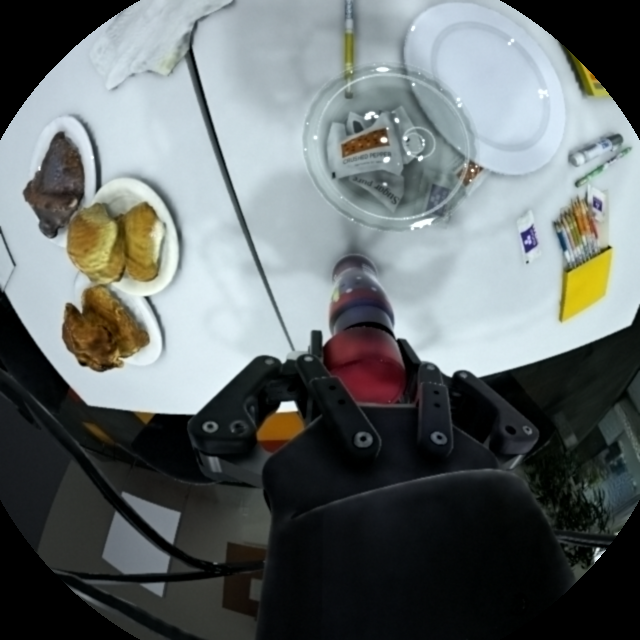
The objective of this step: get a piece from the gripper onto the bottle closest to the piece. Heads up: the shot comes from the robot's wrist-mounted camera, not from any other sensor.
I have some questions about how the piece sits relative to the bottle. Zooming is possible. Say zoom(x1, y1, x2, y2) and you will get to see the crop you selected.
zoom(270, 270, 410, 410)
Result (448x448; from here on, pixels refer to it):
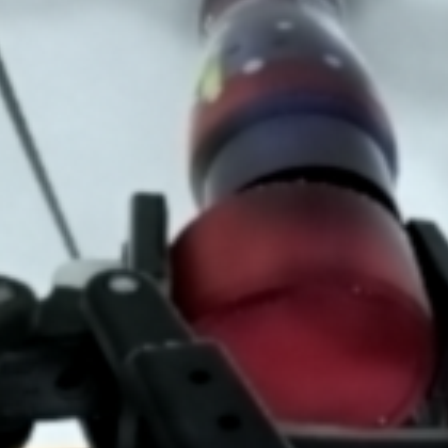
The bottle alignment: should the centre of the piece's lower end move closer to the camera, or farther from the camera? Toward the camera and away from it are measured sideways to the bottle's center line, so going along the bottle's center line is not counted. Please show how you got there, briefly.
Leading end at (286, 284), bottle at (304, 245)
Gap along the axis ≈ 8.5 mm
Pushed straight on, it lands at (283, 256)
Its miss has a component of 7.3 px farther from the camera
Scale that way ≈ 3.52 px/mm
Offset = 7.3 / 3.52 = 2.1 mm
So: Closer
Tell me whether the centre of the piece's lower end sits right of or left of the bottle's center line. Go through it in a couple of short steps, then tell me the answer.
Leading end at (286, 284), bottle at (304, 245)
Gap along the axis ≈ 8.5 mm
Pushed straight on, it lands at (283, 256)
Its miss has a component of 22.9 px left
Scale that way ≈ 4.79 px/mm
Offset = 22.9 / 4.79 = 4.8 mm
So: Left
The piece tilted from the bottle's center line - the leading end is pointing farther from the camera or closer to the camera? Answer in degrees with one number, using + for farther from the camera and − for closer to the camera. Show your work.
Leading end at (286, 284)
20 mm back along its center line: (293, 357)
If it were straight, that would be at (293, 360)
The difference has a component of 3.5 px closer to the camera
At about 3.46 px/mm, that's 3.5 / 3.46 = 1.0 mm
Its tail end leans asin(1.0 / 20) = 3° that way, so its leading end points farther from the camera
So: 3
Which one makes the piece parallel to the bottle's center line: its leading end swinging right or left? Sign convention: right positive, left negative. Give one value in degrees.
0
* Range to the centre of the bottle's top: 16.9 cm
